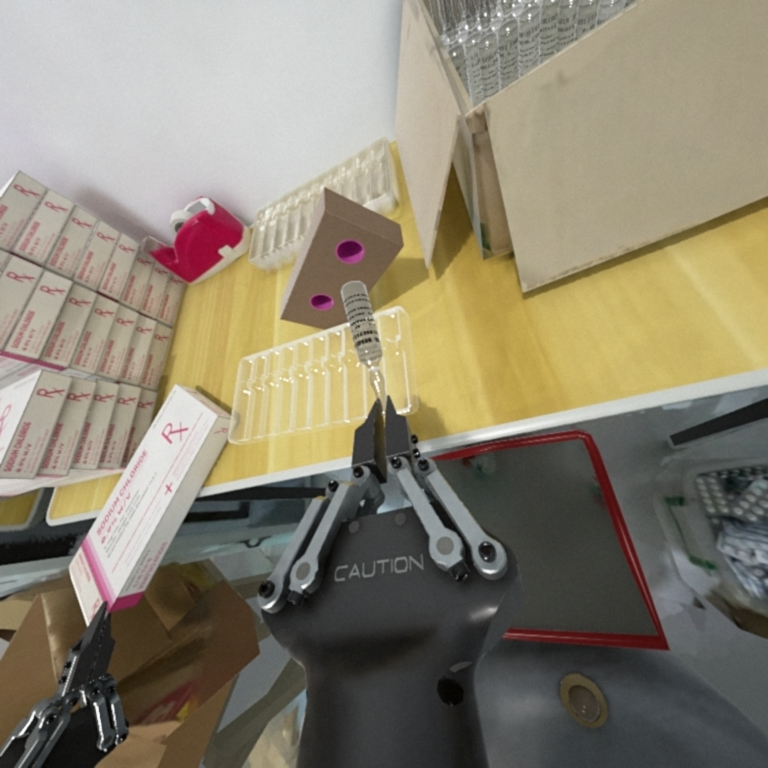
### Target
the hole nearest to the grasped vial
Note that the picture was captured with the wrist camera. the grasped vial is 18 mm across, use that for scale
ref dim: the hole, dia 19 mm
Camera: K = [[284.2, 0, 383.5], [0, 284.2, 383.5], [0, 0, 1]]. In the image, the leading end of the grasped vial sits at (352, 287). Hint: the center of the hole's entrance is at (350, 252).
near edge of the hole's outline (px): (349, 240)
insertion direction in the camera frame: [-0.10, -0.91, 0.39]
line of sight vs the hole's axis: 42°
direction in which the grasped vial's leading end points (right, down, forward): [-0.25, -0.95, 0.17]

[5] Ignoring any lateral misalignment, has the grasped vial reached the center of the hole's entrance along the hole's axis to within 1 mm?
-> no
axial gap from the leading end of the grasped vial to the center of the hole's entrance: 27.4 mm
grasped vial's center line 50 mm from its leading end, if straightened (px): (356, 348)
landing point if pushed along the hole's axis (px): (350, 258)

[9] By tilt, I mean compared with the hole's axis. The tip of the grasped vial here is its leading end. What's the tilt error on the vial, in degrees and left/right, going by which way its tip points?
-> 10° left

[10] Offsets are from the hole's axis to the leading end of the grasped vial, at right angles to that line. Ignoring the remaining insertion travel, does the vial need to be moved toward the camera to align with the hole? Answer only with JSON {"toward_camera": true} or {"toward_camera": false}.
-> {"toward_camera": true}

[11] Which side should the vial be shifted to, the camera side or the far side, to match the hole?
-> The camera side, 6.1 mm.

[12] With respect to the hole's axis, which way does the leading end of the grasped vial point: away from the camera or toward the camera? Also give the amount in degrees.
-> toward, 13°

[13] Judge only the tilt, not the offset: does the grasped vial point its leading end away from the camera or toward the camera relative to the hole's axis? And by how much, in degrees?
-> toward, 13°
